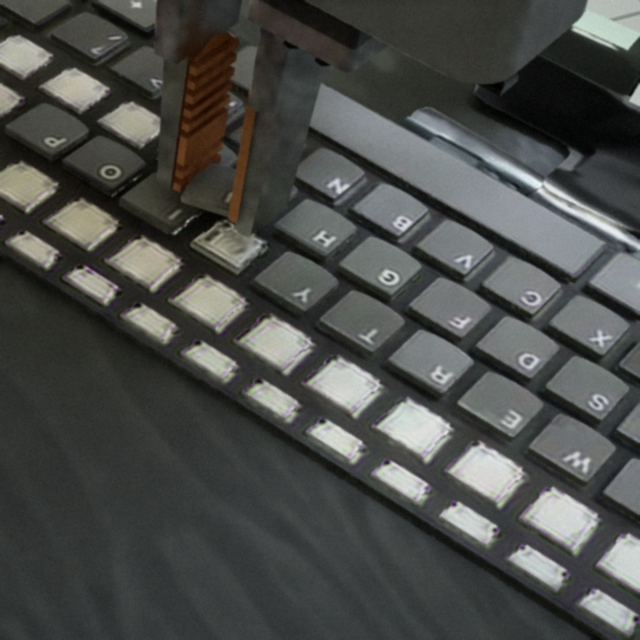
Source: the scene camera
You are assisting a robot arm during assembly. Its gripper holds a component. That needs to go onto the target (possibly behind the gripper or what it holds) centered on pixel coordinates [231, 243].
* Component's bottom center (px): [221, 192]
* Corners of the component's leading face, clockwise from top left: [201, 164], [262, 183], [241, 221], [180, 201]
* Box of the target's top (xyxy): [190, 215, 271, 270]
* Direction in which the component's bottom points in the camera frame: [-0.15, 0.72, 0.68]
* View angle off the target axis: 49°
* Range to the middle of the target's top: 47.4 cm
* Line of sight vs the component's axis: 50°
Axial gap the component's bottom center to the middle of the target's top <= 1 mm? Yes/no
No
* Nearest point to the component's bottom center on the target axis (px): [235, 218]
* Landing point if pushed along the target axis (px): [217, 217]
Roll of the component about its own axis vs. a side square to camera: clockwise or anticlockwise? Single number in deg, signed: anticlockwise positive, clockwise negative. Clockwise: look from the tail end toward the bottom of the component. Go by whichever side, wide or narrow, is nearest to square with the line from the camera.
-13
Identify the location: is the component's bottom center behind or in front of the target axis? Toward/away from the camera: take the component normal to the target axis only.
Behind
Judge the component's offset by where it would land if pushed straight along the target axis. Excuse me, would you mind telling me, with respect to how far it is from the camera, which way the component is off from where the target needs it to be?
Too far from the camera
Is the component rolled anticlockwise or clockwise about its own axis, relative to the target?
Anticlockwise
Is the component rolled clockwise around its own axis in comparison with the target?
No
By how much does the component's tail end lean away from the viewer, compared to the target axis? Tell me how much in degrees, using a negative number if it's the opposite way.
0
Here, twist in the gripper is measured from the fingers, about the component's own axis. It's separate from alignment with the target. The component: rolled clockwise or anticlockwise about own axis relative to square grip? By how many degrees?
18° anticlockwise
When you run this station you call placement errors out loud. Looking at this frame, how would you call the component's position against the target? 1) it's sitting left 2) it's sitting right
1
